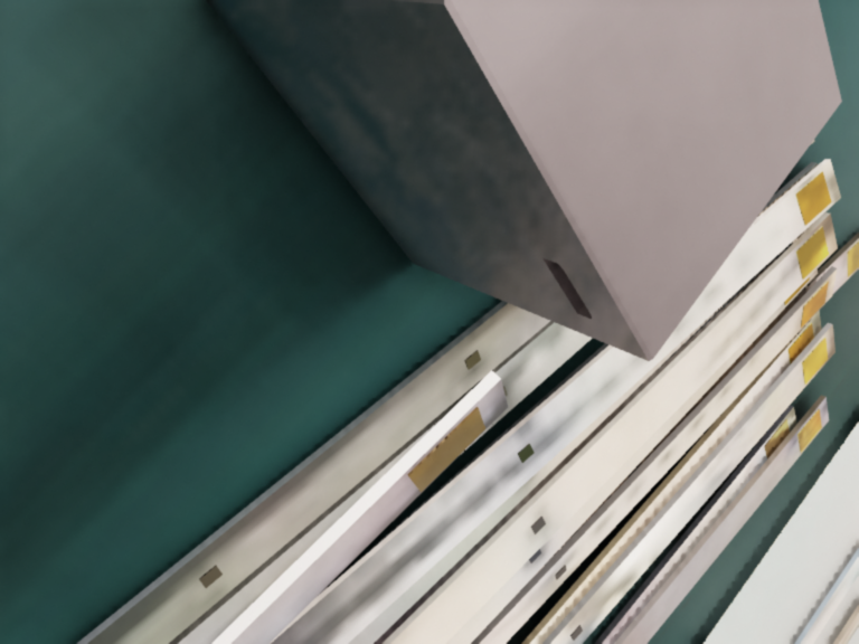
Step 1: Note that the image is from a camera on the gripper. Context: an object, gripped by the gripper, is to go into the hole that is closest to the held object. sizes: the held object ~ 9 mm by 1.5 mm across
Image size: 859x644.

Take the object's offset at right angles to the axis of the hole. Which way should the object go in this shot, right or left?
It should go left.
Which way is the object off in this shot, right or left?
It's off to the right.
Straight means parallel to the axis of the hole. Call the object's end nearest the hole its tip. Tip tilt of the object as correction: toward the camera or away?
As correction, the tip should be tilted 2° away from the camera.
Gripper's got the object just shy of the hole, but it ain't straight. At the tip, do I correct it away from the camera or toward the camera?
Away
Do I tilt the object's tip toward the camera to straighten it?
No.
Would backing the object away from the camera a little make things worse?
No
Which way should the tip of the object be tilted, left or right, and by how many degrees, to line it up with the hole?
Left, 8 degrees
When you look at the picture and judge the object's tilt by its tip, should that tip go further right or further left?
The tip should go further left.
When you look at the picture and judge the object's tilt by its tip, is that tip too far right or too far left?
The tip is too far right.
